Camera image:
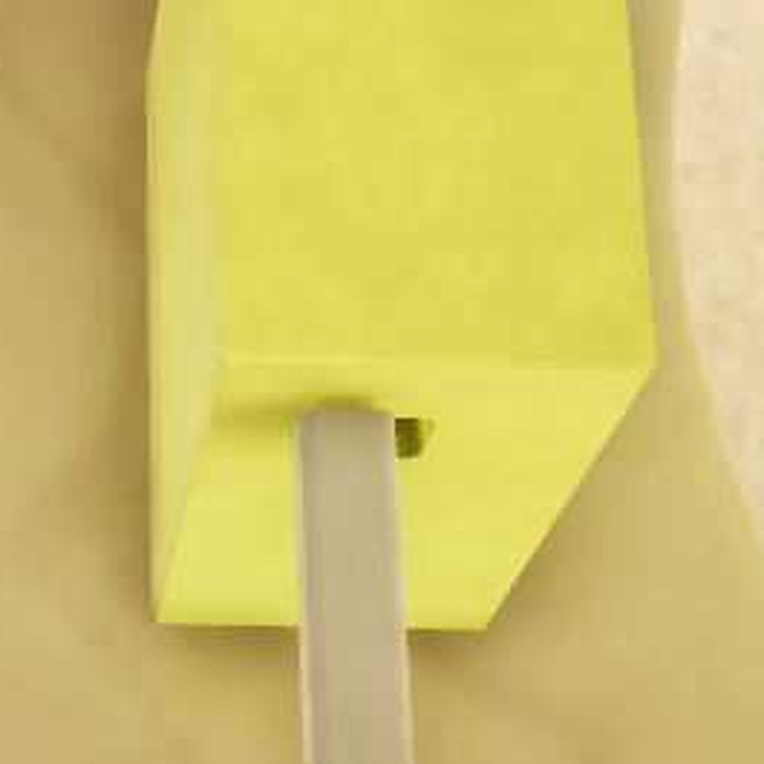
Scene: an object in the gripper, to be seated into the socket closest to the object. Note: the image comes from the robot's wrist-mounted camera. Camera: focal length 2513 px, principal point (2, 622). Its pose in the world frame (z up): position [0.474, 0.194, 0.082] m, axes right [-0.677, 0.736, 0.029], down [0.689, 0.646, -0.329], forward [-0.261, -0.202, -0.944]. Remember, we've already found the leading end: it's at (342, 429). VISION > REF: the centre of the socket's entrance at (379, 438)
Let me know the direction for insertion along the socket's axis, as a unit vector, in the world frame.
[-0.74, -0.67, 0.00]
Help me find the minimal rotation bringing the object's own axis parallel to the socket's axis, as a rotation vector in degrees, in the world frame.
[-1, 1, 0]
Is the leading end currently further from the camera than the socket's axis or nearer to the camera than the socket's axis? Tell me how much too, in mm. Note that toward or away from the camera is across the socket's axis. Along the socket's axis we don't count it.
5 mm nearer
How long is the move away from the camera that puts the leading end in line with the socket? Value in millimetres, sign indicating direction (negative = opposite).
+5
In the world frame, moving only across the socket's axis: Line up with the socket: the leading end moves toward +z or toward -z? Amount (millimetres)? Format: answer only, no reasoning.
5 mm -z
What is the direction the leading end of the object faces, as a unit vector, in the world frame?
[-0.74, -0.67, -0.03]
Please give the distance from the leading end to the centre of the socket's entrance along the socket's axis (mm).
1
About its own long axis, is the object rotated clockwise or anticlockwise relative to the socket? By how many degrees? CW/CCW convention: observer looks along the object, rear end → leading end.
1.6° anticlockwise
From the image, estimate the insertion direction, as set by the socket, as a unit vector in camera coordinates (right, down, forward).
[0.01, -0.94, 0.33]
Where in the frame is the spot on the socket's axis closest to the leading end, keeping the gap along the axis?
(379, 455)
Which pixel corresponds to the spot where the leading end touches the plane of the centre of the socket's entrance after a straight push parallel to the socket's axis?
(341, 411)
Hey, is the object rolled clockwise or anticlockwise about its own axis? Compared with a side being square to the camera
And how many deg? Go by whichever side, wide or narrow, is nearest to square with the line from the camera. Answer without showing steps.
8.5° clockwise
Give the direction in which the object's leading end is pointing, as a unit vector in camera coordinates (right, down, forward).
[0.01, -0.94, 0.35]
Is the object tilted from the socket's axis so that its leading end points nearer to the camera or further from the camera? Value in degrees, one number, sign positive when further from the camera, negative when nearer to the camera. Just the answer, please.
+1.4
